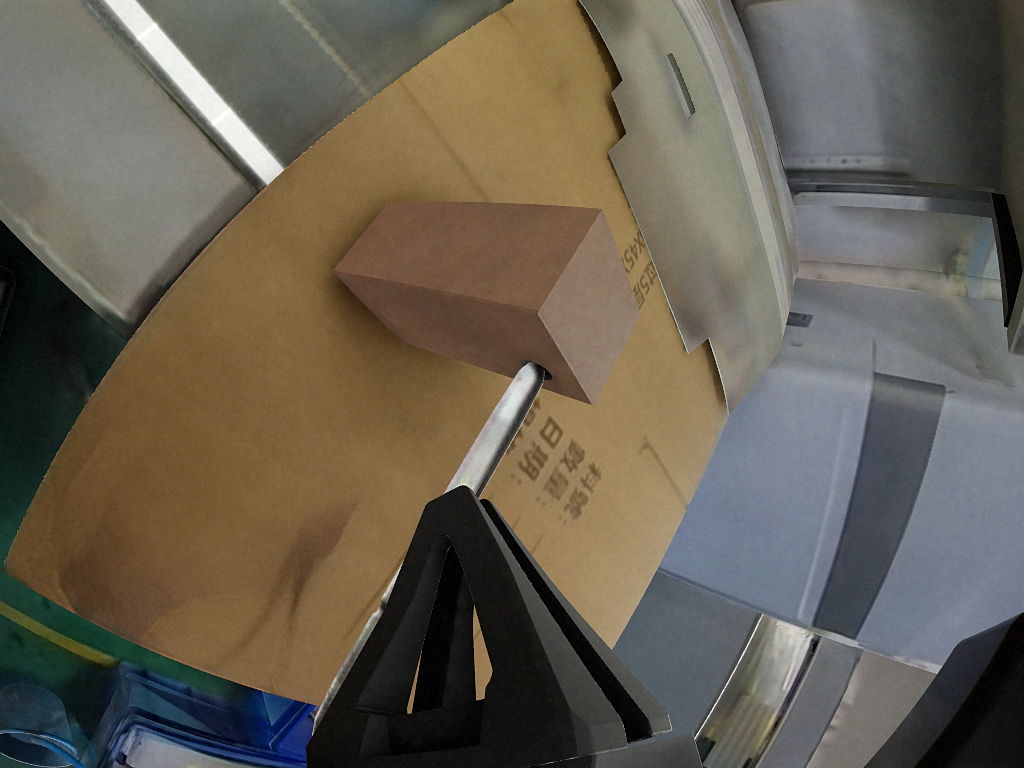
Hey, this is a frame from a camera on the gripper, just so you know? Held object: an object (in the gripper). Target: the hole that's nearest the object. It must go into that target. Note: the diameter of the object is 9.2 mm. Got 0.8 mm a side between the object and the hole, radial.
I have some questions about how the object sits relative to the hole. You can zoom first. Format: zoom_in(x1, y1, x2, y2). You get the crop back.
zoom_in(460, 330, 580, 450)
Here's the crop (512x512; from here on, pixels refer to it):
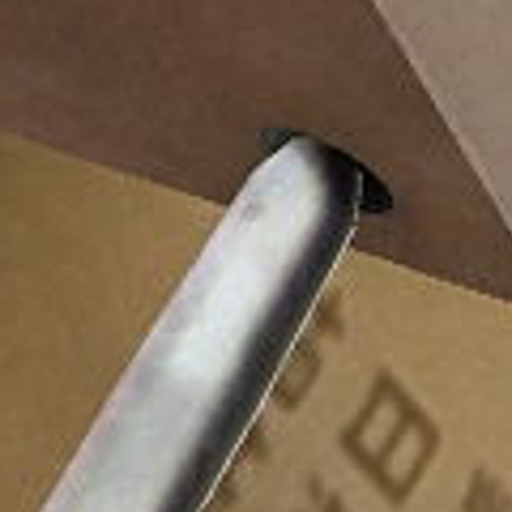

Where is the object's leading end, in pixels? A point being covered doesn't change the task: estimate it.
[329, 156]

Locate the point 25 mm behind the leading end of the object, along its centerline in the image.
[156, 451]

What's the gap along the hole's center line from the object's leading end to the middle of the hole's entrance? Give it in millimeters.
2 mm

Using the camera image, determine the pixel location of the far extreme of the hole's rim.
[317, 191]

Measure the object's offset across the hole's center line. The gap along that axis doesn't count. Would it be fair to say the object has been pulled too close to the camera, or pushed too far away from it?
pulled

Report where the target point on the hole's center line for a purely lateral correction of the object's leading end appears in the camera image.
[319, 188]

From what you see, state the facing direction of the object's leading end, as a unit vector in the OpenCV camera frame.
[0.49, -0.82, 0.30]

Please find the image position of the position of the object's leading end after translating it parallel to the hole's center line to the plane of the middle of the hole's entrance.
[339, 138]

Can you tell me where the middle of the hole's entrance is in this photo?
[329, 172]

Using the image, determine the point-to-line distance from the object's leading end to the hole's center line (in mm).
7 mm
